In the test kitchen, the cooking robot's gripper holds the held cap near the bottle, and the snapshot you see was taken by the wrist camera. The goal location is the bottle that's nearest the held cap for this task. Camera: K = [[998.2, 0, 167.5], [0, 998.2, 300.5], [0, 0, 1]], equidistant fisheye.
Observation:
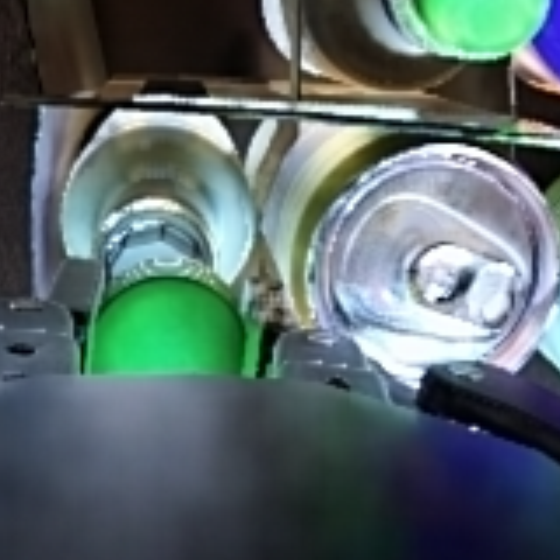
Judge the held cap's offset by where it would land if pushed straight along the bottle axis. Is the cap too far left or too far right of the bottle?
right

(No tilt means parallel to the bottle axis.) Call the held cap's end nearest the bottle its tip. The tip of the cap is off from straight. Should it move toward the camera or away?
toward

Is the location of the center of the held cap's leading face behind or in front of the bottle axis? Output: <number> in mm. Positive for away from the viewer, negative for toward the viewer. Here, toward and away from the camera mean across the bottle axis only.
+5

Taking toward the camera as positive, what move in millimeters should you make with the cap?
5 mm

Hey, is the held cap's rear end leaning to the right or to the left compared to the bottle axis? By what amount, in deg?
0°
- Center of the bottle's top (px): (153, 289)
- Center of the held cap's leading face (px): (167, 327)
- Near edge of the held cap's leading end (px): (171, 254)
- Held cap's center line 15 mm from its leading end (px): (167, 350)
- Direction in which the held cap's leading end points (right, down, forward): [0.00, -0.21, 0.98]

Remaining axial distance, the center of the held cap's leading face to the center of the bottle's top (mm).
Hard to tell when looking along the axis: roughly 0 to 17 mm. A look from the side would settle it.
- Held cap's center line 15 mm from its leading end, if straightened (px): (167, 355)
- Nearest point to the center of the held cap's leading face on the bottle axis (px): (153, 299)
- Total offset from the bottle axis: 6 mm
